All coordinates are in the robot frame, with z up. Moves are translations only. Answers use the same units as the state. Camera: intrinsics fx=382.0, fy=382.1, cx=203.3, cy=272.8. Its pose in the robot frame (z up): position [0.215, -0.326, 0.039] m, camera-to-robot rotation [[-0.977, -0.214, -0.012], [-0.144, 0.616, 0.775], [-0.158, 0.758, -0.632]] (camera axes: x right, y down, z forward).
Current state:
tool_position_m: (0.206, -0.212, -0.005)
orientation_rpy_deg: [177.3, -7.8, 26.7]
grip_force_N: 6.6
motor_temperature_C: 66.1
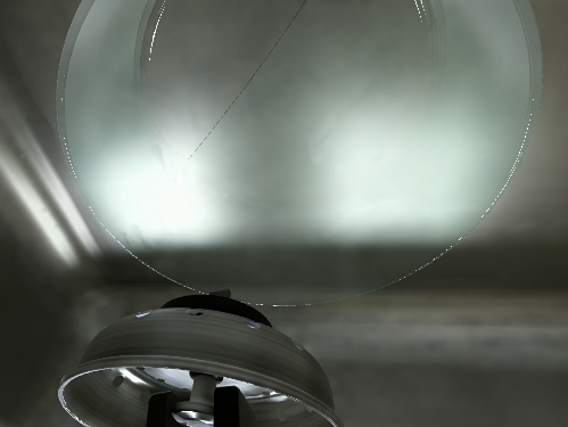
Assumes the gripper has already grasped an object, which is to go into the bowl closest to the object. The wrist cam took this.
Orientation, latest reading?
[177.3, -7.8, 26.7]
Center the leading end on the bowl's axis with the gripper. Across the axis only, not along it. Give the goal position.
(0.198, -0.243, -0.005)
